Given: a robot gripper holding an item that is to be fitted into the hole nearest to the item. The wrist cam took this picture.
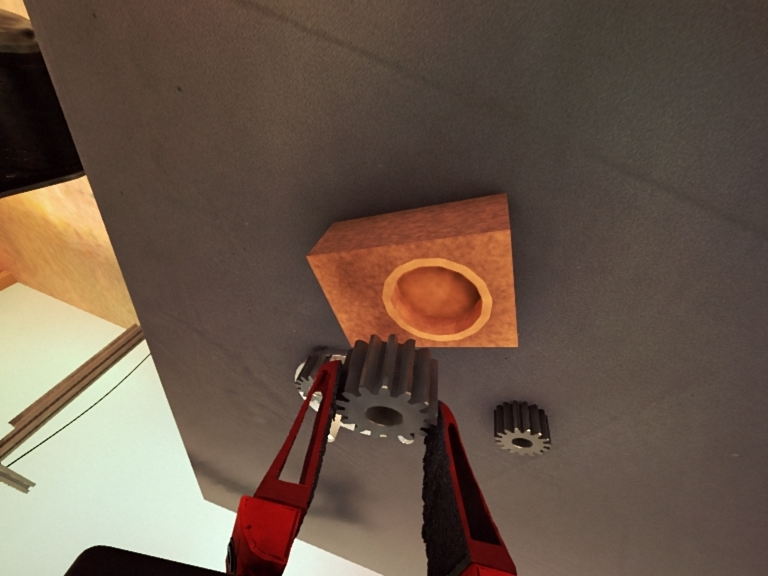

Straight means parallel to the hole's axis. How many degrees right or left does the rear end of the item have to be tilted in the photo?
7° left.
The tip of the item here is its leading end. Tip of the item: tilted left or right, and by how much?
Left by 7°
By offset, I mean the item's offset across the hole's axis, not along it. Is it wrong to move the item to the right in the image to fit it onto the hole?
No
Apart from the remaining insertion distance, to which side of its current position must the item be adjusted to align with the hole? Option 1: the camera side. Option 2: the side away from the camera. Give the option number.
1
